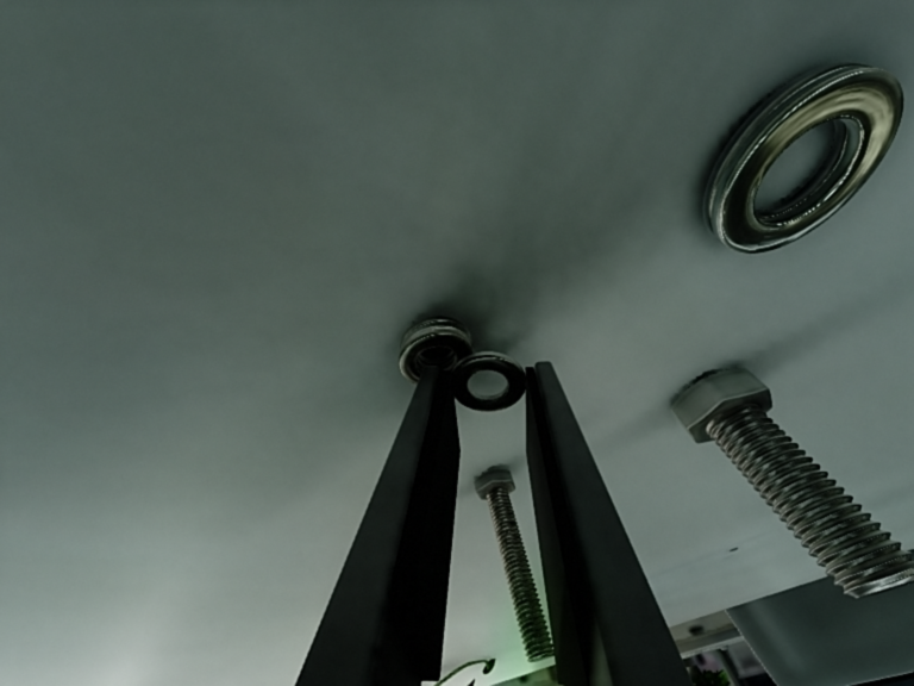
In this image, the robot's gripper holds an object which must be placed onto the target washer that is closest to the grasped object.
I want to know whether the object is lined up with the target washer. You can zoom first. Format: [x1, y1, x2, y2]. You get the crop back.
[370, 250, 640, 520]
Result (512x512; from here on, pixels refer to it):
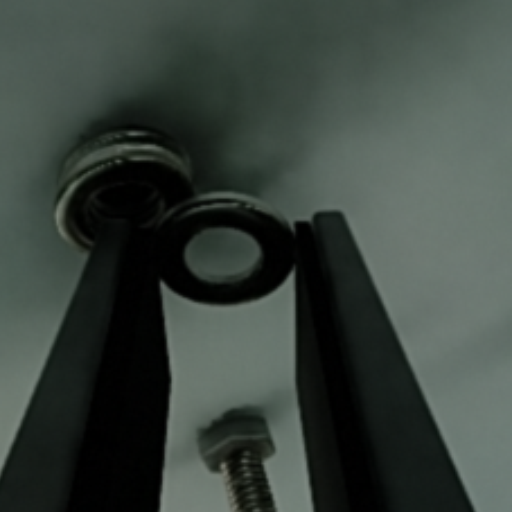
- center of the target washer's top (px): [126, 213]
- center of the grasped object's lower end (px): [222, 247]
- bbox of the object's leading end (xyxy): [151, 191, 294, 297]
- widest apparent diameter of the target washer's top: 143 px
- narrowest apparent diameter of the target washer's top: 101 px
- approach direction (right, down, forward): [-0.18, -0.65, 0.74]
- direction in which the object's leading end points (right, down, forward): [0.06, -0.59, 0.81]
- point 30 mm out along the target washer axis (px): [165, 413]
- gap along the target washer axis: 5.4 mm
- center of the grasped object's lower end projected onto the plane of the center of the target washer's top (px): [213, 220]
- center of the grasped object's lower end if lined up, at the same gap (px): [132, 241]

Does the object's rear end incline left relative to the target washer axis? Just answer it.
yes

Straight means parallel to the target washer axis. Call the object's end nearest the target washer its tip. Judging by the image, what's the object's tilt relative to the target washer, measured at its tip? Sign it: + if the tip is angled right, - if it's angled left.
12°

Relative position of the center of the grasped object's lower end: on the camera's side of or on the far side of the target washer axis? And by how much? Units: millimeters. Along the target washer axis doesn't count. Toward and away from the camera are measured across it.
5.9 mm to the far side

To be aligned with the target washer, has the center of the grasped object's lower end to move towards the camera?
yes

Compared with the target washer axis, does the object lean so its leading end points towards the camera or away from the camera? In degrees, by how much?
8 degrees away
